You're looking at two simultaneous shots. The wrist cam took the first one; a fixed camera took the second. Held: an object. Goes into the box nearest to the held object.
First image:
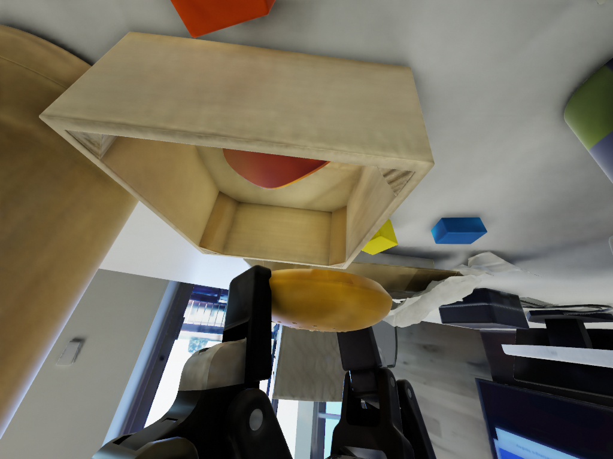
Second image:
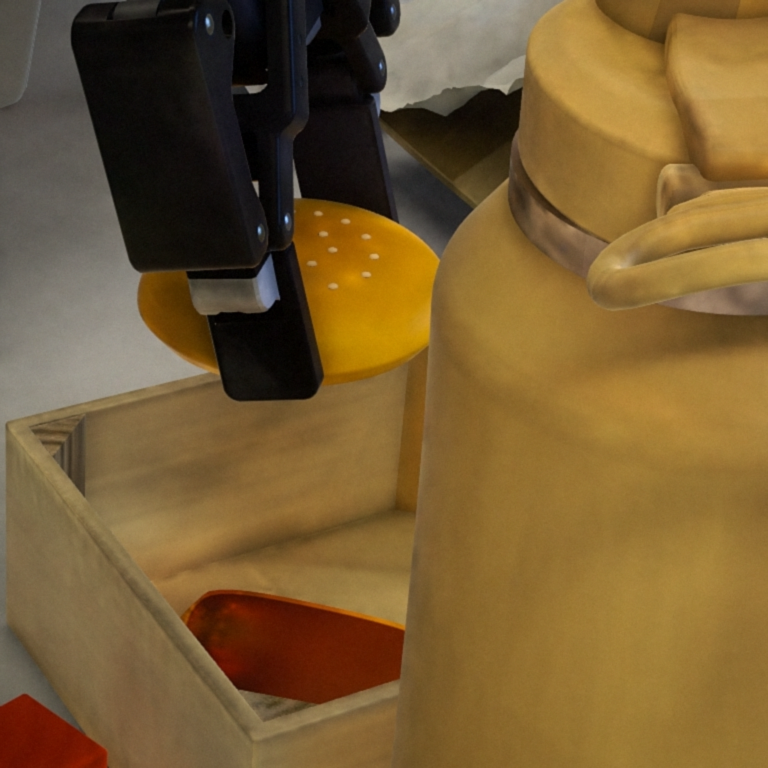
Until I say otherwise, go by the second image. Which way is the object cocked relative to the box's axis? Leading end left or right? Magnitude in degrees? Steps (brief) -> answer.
Leading end at (294, 315)
20 mm back along its center line: (297, 241)
If it were straight, that would be at (298, 241)
The difference has a component of 1.0 px left
At about 4.29 px/mm, that's 1.0 / 4.29 = 0.2 mm
Its back end leans asin(0.2 / 20) = 1° that way, so its leading end points right
Answer: 1 degree right
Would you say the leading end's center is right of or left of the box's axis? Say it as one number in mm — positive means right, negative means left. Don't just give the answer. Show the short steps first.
Leading end at (294, 315), box at (372, 497)
Gap along the axis ≈ 32.5 mm
Pushed straight in, it lands at (288, 429)
Its miss has a component of 88.9 px left
Scale that way ≈ 4.18 px/mm
Offset = 88.9 / 4.18 = 21.3 mm
Answer: -21.3
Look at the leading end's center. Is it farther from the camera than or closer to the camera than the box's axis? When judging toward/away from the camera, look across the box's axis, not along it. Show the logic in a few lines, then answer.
The second image: leading end at (294, 315), box at (372, 497)
The first image: leading end at (316, 286), box at (265, 229)
Let g be the gap along the axis, d the offset away from the second image's camera, and s the offset to the right in the second image
s ≈ -21.3 mm
In the second image it looks 41.7 mm out along the axis: 0.82 g + 0.57 d + 0.01 s = 41.7
In the first image it looks 32.3 mm across the axis (right is positive): 0.94 d - 0.33 s = 32.3
Solving: g = 32.4 mm, d = 26.9 mm
Answer: Farther
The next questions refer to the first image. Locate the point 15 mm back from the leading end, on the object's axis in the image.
(315, 317)
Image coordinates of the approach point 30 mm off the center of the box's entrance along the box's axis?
(255, 277)
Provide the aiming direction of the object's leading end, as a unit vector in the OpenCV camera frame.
[0.08, -0.89, 0.46]
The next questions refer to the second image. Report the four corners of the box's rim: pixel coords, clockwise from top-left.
(25, 425), (460, 319), (739, 573), (261, 722)
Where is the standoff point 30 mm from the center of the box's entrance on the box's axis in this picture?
(381, 389)
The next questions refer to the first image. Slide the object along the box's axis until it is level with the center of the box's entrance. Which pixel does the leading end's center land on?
(320, 232)
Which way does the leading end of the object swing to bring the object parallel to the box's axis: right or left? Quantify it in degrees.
1 degree right
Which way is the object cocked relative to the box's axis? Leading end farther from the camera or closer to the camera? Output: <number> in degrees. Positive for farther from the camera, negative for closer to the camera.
0
